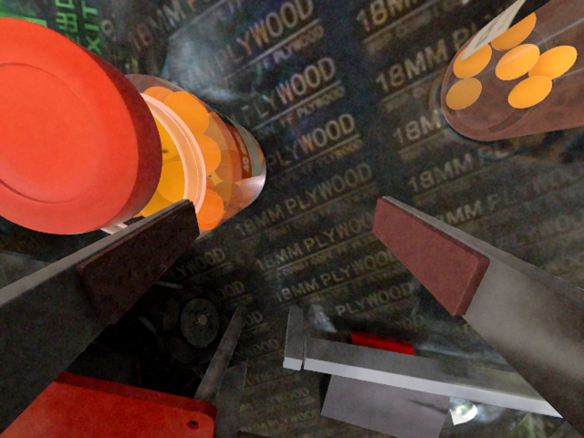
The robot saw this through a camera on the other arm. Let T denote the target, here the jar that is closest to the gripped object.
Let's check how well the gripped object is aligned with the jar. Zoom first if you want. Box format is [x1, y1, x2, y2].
[0, 10, 340, 350]
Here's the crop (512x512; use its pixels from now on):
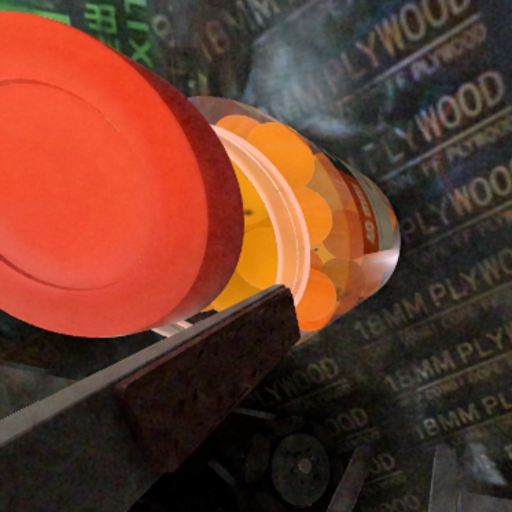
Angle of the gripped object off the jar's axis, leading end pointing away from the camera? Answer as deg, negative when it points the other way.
+4
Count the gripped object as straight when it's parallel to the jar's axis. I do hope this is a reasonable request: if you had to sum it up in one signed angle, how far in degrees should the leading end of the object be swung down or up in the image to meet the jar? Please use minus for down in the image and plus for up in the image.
+3°
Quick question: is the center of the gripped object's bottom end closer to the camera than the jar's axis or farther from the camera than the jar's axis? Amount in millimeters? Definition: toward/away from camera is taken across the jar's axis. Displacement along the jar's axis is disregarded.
farther, 13.5 mm
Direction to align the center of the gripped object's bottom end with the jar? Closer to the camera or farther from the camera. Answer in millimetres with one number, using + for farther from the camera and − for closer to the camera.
-13.5
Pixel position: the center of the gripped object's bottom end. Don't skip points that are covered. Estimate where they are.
[111, 202]
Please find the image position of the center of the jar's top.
[176, 242]
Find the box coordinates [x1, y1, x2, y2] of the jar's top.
[67, 114, 284, 345]
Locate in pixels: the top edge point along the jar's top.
[148, 113]
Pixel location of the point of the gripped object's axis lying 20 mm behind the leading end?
[55, 193]
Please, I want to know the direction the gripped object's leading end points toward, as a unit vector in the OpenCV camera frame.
[-0.01, -0.22, 0.98]
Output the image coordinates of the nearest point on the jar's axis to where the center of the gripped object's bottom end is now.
[147, 243]
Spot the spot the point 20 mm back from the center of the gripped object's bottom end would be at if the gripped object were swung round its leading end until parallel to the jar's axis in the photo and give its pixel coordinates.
[52, 196]
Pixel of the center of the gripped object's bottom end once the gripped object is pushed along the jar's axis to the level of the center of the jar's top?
[145, 205]
